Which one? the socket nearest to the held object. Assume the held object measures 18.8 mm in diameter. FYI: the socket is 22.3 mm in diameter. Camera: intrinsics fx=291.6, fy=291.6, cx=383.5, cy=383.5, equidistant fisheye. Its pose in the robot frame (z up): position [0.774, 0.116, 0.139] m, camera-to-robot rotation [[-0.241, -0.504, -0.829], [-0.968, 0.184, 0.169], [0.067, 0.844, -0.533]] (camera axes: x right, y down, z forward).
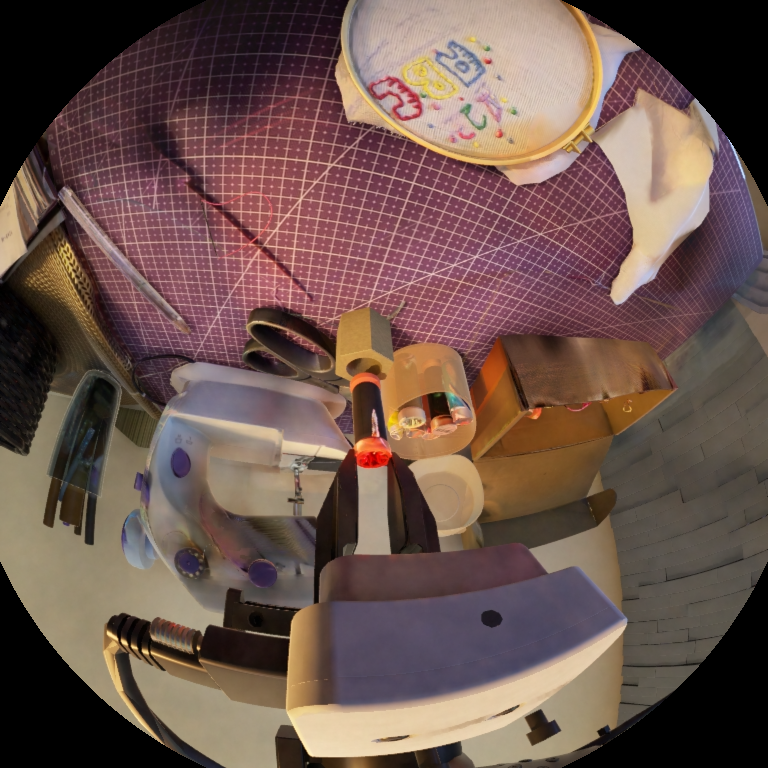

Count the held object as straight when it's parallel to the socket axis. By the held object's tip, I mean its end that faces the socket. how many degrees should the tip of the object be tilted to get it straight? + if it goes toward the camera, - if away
+14°

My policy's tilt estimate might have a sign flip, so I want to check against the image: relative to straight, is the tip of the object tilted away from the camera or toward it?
The tip is tilted away from the camera.

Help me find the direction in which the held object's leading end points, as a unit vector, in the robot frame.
[-0.22, 0.10, -0.97]

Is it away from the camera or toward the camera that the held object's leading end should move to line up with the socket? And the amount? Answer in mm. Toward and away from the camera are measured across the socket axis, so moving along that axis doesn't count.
toward, 6.8 mm

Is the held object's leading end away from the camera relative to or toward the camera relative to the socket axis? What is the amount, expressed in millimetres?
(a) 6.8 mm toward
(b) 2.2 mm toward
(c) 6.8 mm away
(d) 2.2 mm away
c

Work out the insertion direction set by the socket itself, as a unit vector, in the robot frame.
[0.00, 0.00, -1.00]

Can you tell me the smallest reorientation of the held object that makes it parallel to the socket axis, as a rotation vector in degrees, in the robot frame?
[-6, -13, 0]

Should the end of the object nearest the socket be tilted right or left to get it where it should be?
right

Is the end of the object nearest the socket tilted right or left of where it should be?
left

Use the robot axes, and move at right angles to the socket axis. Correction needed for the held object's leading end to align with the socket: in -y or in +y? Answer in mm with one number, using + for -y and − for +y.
1.6

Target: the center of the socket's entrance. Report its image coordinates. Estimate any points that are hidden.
(364, 368)

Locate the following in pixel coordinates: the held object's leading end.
(365, 383)

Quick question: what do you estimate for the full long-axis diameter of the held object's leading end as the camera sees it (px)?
30 px

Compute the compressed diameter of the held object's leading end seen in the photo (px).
22 px

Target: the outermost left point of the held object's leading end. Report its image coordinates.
(350, 384)

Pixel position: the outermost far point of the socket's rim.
(364, 378)

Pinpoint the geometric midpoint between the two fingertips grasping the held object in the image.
(372, 452)

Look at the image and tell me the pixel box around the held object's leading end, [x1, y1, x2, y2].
[350, 372, 380, 394]

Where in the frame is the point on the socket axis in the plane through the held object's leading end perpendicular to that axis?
(364, 377)

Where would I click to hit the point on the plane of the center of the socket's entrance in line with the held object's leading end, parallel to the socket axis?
(364, 374)

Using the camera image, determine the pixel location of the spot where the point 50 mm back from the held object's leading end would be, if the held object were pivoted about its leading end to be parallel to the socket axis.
(368, 461)
